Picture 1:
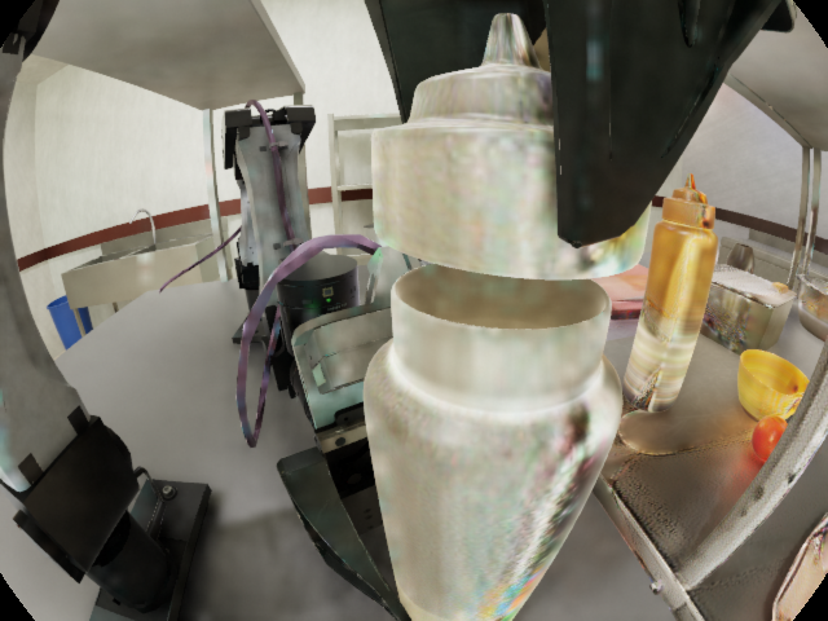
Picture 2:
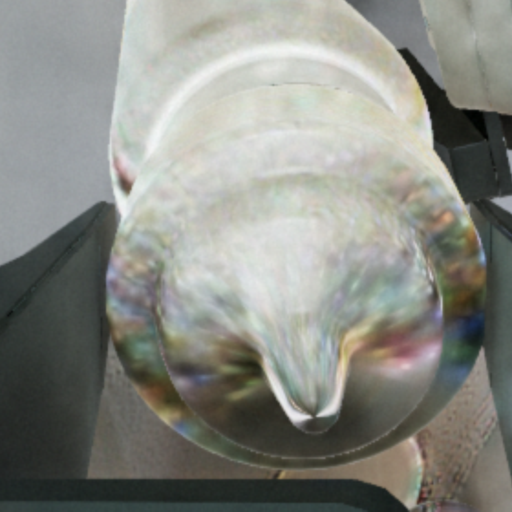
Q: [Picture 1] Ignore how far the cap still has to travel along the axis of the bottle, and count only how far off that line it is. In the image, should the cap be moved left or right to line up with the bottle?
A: Left
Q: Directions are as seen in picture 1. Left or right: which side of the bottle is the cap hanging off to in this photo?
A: right
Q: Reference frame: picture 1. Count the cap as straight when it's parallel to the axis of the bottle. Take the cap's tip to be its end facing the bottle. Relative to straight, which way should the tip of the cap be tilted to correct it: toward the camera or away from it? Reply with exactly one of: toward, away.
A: toward
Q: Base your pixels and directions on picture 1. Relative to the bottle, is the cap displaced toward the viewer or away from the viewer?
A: Toward the viewer
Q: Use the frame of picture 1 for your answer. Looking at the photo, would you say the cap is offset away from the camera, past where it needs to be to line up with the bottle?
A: No
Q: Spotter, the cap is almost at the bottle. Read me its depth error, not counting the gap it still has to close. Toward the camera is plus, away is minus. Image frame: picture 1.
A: +2 mm
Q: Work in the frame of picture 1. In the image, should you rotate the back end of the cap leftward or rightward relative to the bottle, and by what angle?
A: Leftward, 3°
